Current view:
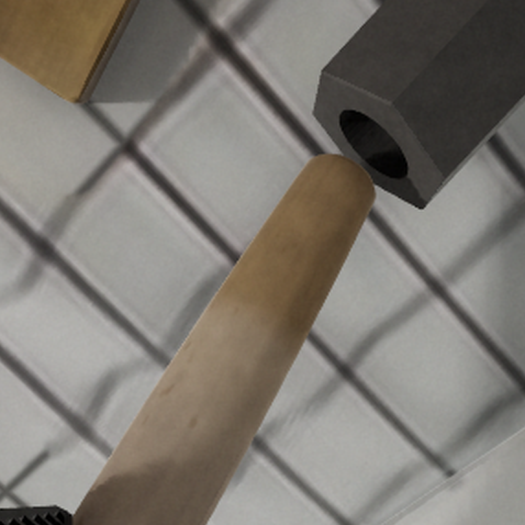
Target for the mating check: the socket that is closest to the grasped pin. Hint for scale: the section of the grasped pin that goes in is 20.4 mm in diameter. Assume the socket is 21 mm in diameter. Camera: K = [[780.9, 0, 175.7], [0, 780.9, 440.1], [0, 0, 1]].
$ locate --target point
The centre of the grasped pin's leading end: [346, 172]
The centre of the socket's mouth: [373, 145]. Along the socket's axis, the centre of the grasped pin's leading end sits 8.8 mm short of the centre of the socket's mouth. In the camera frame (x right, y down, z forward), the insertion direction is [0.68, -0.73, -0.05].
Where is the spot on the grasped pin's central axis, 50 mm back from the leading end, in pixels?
[239, 351]
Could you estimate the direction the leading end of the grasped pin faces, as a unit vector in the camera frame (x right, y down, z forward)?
[0.51, -0.85, 0.15]
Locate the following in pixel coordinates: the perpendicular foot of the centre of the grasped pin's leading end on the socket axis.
[346, 173]
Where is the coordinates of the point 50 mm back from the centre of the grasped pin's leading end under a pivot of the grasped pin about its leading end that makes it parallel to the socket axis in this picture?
[199, 330]
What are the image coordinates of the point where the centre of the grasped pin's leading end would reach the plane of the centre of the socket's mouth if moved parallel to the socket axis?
[372, 144]
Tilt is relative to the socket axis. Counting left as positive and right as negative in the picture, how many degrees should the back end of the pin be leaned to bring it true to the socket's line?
11°
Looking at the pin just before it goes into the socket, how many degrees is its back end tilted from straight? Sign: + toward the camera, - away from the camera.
+12°
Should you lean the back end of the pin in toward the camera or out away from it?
away
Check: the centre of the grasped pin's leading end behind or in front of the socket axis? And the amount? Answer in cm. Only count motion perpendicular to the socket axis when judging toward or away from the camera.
0.0 cm
